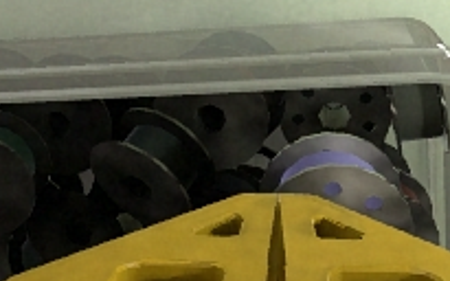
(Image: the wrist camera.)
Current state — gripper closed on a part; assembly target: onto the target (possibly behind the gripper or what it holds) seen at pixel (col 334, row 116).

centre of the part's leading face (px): (330, 195)

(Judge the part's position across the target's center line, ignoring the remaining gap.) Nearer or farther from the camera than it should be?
nearer

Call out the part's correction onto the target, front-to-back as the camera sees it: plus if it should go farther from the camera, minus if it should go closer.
+2.6 mm

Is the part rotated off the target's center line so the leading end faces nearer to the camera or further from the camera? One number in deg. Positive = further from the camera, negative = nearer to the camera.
1

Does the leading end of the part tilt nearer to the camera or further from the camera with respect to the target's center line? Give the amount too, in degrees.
further, 1°
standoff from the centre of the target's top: 28.7 mm
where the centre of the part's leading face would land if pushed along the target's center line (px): (327, 103)

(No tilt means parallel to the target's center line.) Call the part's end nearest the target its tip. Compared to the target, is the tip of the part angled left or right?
Left.

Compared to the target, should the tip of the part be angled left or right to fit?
Right.
